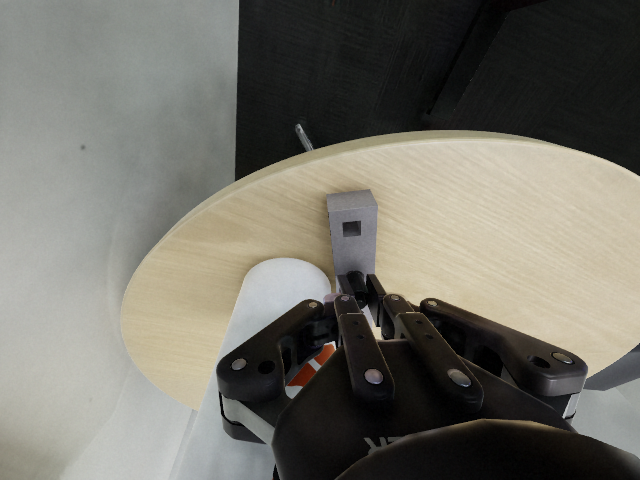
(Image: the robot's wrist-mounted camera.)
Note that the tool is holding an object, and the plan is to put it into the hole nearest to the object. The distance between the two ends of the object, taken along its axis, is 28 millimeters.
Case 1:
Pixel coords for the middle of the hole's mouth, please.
[353, 278]
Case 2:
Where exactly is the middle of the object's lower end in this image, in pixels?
[353, 279]
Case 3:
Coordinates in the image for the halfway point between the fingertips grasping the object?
[355, 286]
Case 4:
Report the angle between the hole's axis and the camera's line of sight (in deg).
48
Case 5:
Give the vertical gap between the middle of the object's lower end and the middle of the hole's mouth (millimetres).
5.2
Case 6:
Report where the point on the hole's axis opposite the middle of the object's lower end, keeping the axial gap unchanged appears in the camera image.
[354, 282]
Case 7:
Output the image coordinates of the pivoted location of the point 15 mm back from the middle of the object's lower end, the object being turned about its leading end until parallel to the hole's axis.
[356, 294]
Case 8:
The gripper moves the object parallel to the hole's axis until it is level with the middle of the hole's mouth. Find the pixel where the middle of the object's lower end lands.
[352, 275]
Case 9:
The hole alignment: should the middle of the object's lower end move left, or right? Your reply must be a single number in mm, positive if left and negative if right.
-0.4
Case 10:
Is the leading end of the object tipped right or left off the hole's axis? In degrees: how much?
1° left
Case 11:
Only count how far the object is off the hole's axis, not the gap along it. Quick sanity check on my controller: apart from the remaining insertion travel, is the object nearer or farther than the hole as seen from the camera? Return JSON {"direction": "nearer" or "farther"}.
{"direction": "nearer"}
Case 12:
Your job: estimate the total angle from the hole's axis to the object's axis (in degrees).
7
